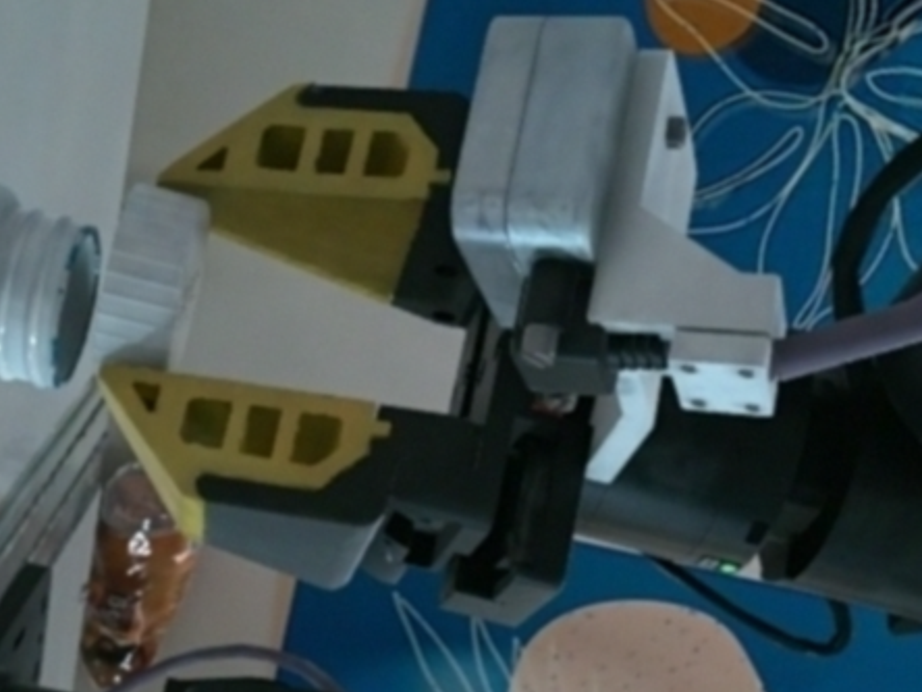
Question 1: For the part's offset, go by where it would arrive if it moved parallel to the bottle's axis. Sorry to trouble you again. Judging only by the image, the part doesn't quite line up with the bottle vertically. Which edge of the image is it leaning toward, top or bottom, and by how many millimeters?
Top, 7.5 mm

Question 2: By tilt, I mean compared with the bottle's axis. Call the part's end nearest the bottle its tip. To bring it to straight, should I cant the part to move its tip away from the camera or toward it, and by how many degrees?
Tip away from the camera, 2°

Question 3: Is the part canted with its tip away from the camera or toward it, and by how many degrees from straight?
Tip toward the camera, 2°

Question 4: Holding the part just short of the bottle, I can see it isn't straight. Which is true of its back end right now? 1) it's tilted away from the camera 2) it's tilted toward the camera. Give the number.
1
